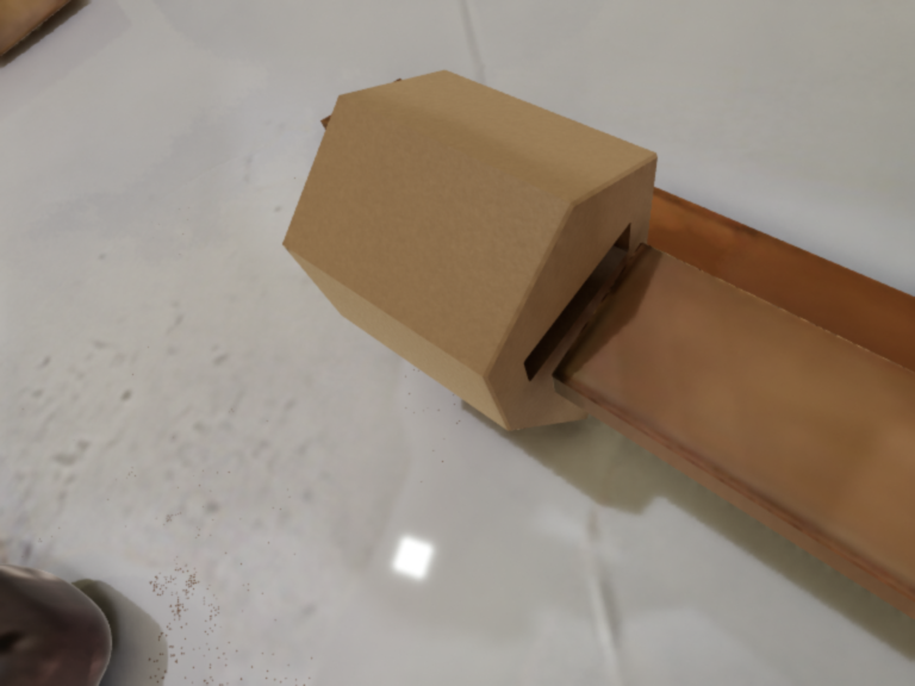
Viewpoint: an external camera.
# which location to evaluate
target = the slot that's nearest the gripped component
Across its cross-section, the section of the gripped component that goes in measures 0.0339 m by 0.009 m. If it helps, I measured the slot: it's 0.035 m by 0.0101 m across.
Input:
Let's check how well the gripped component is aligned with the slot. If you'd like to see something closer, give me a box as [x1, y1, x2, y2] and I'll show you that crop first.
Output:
[365, 60, 915, 610]
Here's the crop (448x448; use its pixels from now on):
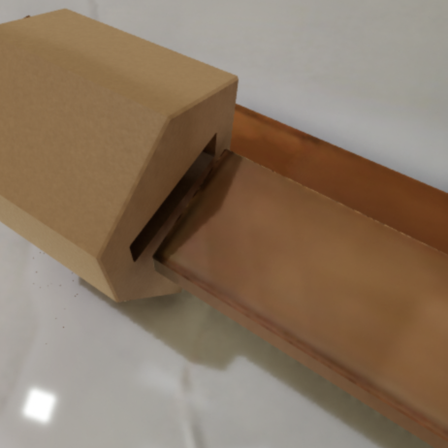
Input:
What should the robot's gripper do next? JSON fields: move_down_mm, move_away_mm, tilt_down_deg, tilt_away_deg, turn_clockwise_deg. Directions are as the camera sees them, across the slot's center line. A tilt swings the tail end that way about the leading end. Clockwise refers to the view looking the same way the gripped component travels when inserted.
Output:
{"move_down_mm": -0.6, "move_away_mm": -6.6, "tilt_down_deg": 0, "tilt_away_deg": -1, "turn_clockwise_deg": 0}
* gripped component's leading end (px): (187, 207)
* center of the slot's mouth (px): (175, 197)
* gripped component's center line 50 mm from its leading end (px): (398, 323)
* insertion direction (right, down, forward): [-0.76, -0.49, 0.42]
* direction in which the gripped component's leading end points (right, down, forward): [-0.77, -0.49, 0.40]
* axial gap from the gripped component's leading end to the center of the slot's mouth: 1.9 mm
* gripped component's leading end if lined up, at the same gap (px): (182, 201)
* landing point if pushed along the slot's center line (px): (180, 203)
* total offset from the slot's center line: 6.7 mm
